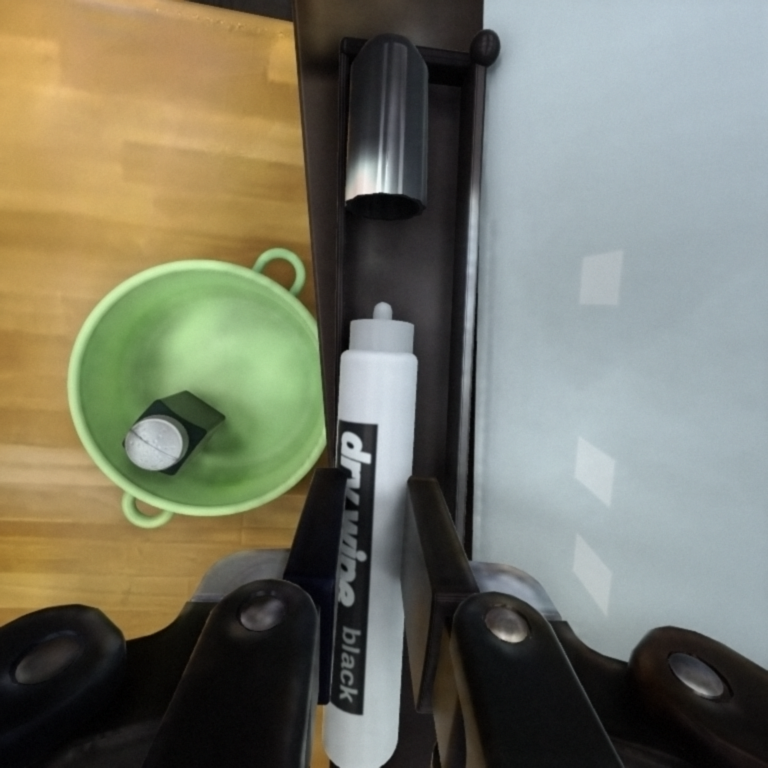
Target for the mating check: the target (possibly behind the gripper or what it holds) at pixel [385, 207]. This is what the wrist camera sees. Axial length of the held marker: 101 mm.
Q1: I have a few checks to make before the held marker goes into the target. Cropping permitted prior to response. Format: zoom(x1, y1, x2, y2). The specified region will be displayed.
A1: zoom(130, 160, 600, 630)
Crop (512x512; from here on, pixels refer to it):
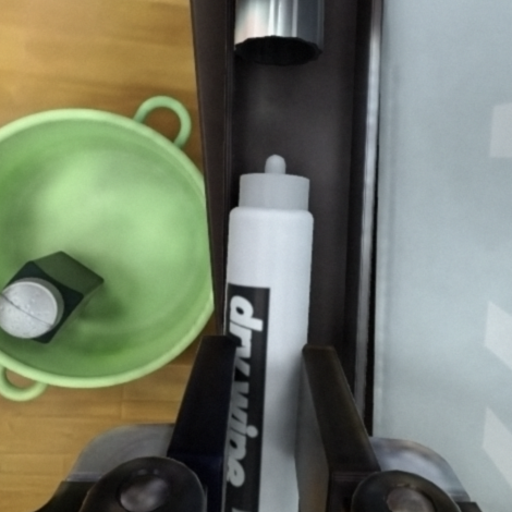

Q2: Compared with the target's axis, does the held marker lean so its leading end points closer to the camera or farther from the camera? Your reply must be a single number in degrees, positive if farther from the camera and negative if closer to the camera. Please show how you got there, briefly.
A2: If it were straight, the held marker would be seen about 84° from end-on
It's seen about 79° from end-on
Its tail end leans 84 - 79 = 5° closer to the camera, so its leading end points farther from the camera
Answer: 5

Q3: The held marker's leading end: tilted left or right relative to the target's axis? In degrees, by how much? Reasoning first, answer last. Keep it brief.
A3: Leading end at (276, 154)
50 mm back along its center line: (263, 392)
If it were straight, that would be at (268, 384)
The difference has a component of 4.9 px left
At about 4.64 px/mm, that's 4.9 / 4.64 = 1.1 mm
Its tail end leans asin(1.1 / 50) = 1° that way, so its leading end points right
Answer: Right, 1°

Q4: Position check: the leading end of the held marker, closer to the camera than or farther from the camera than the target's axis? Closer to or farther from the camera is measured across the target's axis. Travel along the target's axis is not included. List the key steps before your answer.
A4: Leading end at (276, 154), target at (278, 52)
Gap along the axis ≈ 21.2 mm
Pushed straight in, it lands at (279, 49)
Its miss has a component of 3.0 px closer to the camera
Scale that way ≈ 1.69 px/mm
Offset = 3.0 / 1.69 = 1.8 mm
Answer: Closer

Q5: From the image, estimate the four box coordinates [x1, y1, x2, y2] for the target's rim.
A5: [240, 37, 316, 64]

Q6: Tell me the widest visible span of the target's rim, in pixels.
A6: 75 px

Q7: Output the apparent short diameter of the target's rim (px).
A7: 26 px

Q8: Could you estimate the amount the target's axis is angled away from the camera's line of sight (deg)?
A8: 72°

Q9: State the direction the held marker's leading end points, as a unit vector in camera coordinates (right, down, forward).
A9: [0.05, -1.00, -0.01]

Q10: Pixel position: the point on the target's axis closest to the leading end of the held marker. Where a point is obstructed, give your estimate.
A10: (274, 155)
